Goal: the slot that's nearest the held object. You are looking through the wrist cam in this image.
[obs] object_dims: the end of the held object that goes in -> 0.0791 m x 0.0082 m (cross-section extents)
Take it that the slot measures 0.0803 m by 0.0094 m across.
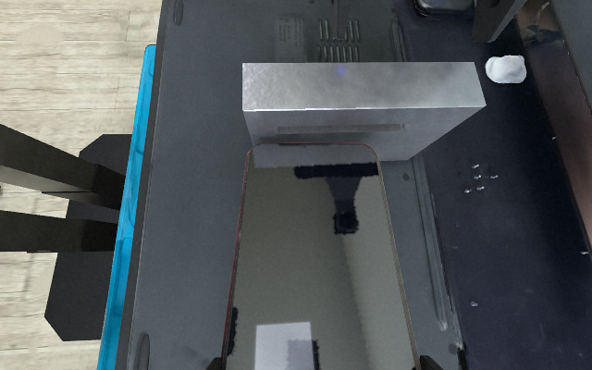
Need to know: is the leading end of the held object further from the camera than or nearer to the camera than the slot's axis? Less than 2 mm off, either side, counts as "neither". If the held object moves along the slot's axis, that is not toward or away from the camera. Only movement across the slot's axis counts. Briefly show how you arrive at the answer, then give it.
Leading end at [311, 144], slot at [342, 128]
Gap along the axis ≈ 5.8 mm
Pushed straight in, it lands at [311, 135]
Its miss has a component of 2.8 px further from the camera
Scale that way ≈ 0.73 px/mm
Offset = 2.8 / 0.73 = 3.8 mm
Answer: further
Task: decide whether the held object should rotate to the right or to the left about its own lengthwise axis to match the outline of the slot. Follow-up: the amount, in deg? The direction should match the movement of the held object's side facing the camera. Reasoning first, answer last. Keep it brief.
Across its leading end, its midline runs from [257, 144] to [364, 144]
Matched to the slot, that would run from [257, 143] to [364, 144]
So it's rolled about 1° to the left
Answer: 1 deg right
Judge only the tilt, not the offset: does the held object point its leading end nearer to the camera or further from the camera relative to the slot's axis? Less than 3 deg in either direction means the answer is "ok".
further
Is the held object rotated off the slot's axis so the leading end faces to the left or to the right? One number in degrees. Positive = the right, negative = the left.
-1
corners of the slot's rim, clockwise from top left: [275, 126], [411, 123], [403, 131], [276, 134]
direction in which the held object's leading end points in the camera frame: [-0.02, -0.88, 0.47]
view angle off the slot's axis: 64 deg
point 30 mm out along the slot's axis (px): [348, 176]
